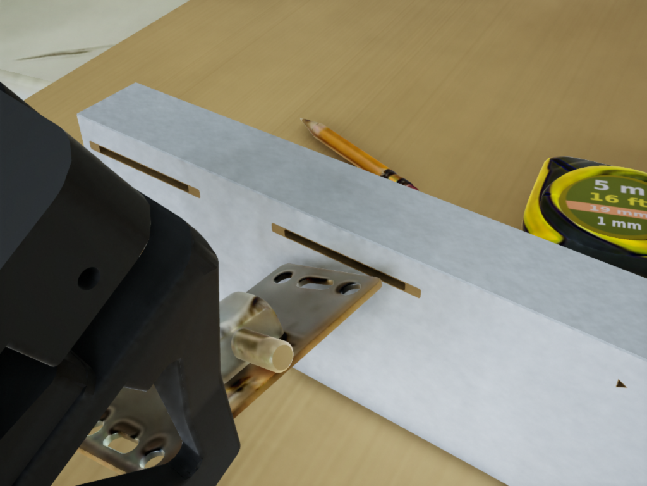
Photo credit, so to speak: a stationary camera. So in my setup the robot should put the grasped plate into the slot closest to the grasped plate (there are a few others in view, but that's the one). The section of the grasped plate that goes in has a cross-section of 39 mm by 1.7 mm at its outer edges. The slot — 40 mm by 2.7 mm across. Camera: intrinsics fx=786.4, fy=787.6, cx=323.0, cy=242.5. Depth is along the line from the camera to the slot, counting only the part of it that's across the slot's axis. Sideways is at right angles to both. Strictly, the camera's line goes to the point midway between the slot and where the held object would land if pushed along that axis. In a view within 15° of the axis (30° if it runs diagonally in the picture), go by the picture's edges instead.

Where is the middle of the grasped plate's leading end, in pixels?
[332, 271]

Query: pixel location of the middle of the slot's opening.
[342, 258]

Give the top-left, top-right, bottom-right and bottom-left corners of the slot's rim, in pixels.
[284, 228], [405, 283], [404, 290], [284, 236]

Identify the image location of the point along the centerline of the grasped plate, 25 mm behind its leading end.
[268, 323]

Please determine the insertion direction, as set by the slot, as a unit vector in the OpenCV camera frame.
[0.58, -0.52, 0.63]

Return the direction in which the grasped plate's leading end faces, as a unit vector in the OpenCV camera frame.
[0.65, -0.50, 0.57]

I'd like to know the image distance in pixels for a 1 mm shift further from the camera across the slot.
2.3

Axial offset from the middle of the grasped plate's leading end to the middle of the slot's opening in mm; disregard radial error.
5.7 mm

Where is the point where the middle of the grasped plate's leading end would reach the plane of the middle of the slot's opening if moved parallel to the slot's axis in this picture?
[344, 259]

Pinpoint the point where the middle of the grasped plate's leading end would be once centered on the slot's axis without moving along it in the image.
[330, 269]

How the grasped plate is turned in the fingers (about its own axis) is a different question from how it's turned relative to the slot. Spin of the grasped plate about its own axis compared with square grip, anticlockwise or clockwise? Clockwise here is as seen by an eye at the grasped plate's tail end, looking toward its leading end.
anticlockwise

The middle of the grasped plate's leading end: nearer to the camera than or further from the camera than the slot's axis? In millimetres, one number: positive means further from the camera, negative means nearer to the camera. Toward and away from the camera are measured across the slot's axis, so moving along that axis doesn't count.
-0.4

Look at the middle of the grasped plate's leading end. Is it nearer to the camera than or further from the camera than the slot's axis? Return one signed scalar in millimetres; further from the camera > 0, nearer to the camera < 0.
-0.4

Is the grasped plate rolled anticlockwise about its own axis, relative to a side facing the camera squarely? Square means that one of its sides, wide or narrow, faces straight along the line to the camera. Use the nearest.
no

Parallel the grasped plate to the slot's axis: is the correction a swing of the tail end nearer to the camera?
yes

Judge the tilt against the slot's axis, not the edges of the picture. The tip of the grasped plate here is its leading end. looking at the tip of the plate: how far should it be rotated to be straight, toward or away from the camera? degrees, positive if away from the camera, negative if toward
+3.8°

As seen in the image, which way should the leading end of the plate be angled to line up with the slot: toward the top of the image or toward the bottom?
top

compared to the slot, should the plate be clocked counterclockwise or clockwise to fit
clockwise

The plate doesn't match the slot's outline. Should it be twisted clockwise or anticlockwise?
clockwise
